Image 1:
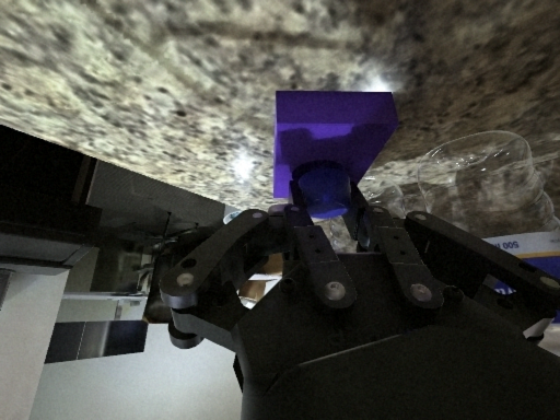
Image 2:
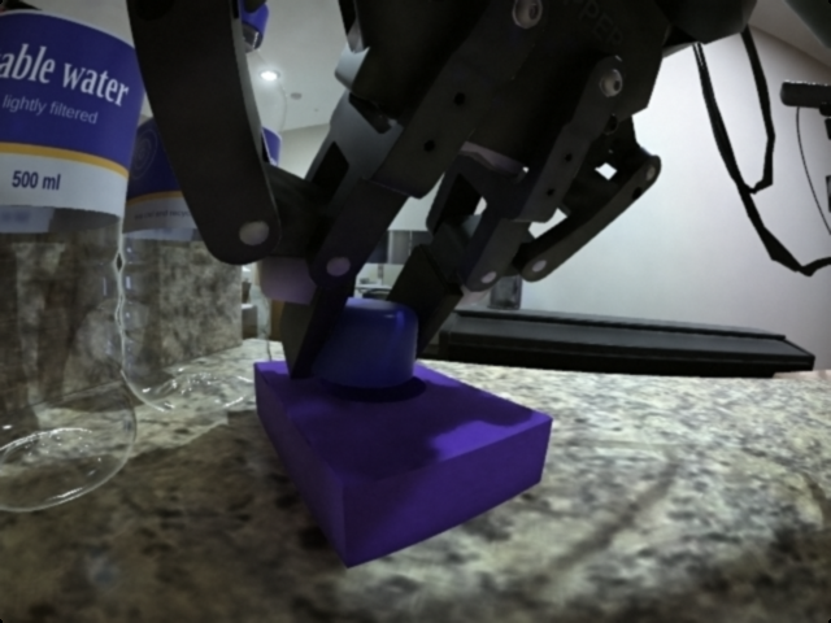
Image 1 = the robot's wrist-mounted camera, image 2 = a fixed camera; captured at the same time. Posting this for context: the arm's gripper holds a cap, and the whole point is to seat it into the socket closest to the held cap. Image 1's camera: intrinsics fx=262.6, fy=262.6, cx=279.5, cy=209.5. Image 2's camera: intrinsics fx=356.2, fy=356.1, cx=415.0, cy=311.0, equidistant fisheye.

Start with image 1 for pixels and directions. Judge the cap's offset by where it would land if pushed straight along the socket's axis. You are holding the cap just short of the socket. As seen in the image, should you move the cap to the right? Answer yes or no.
No

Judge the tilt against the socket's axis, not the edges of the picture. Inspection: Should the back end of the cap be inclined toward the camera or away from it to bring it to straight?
The back end should be inclined 3° away from the camera.

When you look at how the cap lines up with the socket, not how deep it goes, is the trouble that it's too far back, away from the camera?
Yes
